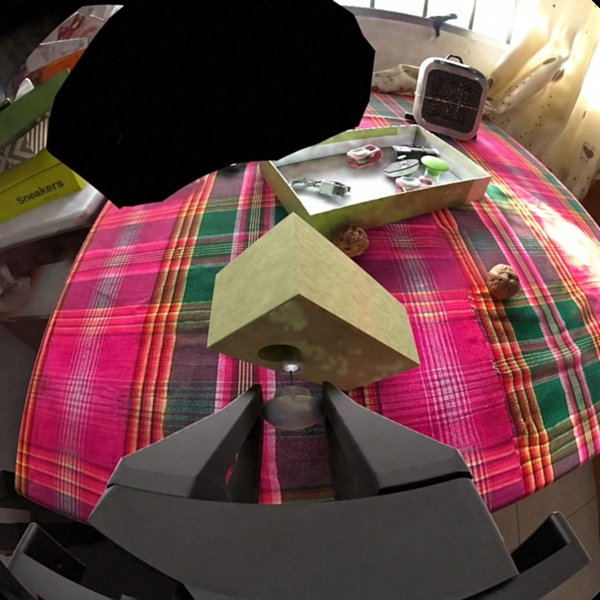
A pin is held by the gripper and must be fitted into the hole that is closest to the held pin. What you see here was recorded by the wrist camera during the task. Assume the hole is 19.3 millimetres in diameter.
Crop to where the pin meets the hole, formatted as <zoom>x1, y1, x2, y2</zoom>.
<zoom>230, 340, 360, 470</zoom>
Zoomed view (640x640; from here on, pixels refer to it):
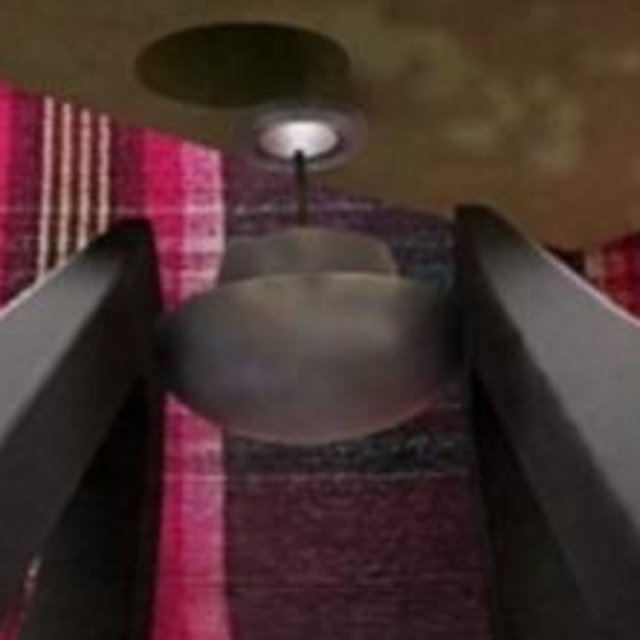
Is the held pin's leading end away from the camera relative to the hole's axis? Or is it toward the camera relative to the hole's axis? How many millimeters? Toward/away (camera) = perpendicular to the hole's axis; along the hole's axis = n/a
away, 6.2 mm
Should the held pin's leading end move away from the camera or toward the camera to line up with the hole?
toward
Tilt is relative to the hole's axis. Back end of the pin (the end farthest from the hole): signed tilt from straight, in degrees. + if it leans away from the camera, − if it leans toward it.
-5°
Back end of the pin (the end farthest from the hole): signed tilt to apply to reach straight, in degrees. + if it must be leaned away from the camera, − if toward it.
5°
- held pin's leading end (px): (297, 118)
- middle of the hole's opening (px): (242, 68)
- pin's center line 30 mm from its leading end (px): (315, 433)
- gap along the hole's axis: 2.6 mm
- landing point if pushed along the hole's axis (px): (296, 93)
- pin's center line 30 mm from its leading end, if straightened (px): (313, 439)
